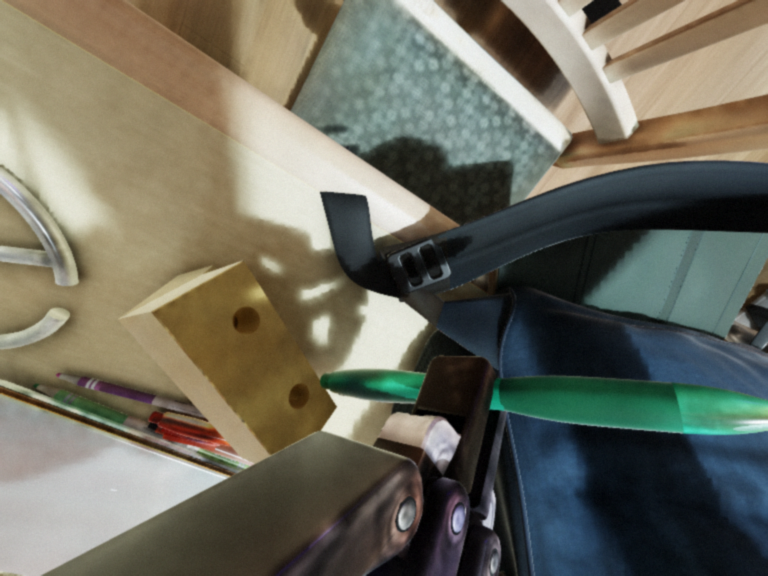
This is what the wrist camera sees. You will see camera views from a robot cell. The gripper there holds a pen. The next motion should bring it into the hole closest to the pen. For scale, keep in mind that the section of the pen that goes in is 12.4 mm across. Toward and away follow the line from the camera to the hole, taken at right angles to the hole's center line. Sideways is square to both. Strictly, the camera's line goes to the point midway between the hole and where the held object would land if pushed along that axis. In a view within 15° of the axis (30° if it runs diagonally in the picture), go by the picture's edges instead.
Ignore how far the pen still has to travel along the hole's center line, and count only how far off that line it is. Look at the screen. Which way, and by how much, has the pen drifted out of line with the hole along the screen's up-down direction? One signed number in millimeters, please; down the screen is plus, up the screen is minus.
-8.8 mm
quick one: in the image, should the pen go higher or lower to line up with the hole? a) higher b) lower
b
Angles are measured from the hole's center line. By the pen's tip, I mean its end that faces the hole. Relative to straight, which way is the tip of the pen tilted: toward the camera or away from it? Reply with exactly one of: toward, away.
away
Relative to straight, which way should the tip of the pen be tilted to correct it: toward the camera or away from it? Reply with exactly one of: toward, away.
toward
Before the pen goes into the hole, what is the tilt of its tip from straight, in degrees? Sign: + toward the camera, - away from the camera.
-3°
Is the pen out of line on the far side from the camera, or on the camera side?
On the camera side, 3.3 mm.
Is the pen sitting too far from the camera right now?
No
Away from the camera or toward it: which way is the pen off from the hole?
toward
